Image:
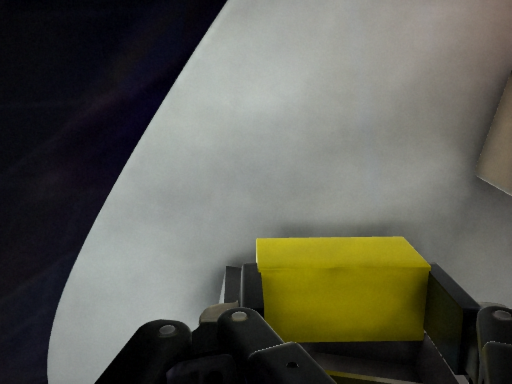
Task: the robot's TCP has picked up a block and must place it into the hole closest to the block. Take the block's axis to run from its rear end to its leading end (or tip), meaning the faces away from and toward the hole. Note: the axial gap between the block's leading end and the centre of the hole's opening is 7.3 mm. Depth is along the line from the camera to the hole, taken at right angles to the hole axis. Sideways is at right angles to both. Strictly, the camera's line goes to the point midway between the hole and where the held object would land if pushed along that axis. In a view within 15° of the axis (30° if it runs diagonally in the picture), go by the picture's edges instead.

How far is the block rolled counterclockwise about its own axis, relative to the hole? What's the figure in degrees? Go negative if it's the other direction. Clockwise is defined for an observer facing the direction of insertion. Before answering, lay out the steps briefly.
Across its leading end, its midline runs from (257, 321) to (409, 319)
Matched to the hole, that would run from (257, 322) to (409, 318)
So it's rolled about 1° clockwise
Answer: -1

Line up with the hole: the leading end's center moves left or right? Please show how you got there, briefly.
Leading end at (333, 320), hole at (365, 347)
Gap along the axis ≈ 7.3 mm
Pushed straight in, it lands at (329, 336)
Its miss has a component of 37.9 px left
Scale that way ≈ 2.67 px/mm
Offset = 37.9 / 2.67 = 14.2 mm
Answer: Right
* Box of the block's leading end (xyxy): [256, 301, 423, 343]
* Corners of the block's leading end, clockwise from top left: (256, 303), (397, 301), (423, 341), (258, 343)
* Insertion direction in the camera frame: [-0.19, 0.94, 0.30]
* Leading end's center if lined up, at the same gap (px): (370, 331)
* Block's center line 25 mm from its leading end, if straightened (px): (349, 263)
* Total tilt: 11 degrees
